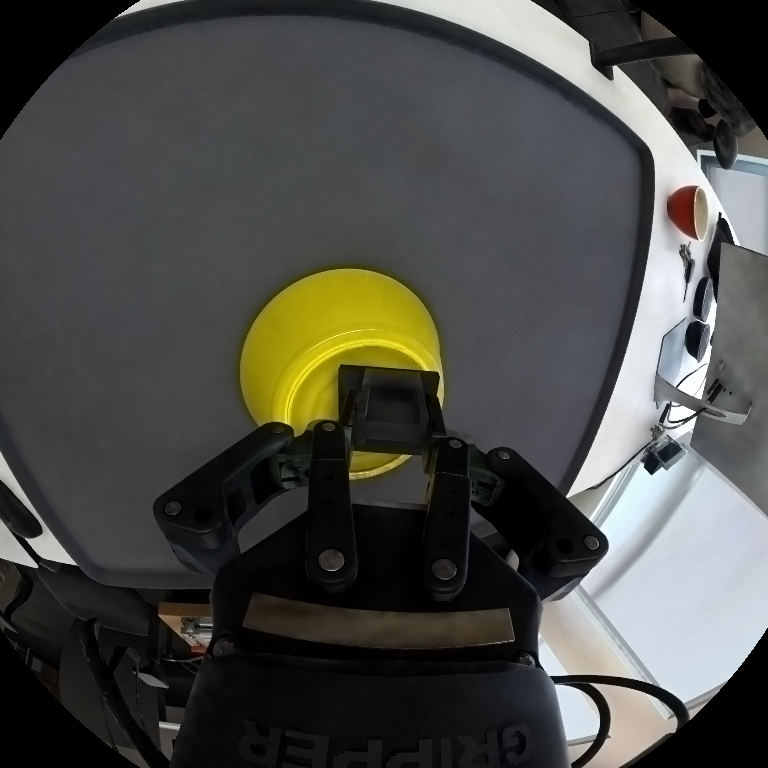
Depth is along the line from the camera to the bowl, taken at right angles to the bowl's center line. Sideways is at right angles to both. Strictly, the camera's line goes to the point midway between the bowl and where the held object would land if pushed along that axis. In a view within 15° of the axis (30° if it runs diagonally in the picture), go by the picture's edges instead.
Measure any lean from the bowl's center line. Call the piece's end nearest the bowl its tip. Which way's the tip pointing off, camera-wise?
Away from the camera.
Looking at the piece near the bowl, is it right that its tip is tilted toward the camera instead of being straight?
No
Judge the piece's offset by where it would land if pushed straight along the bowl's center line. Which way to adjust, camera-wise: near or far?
Far.
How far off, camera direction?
4.6 mm too close to the camera.
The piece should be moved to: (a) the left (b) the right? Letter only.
a
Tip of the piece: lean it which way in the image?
Left
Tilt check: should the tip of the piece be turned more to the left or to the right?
left
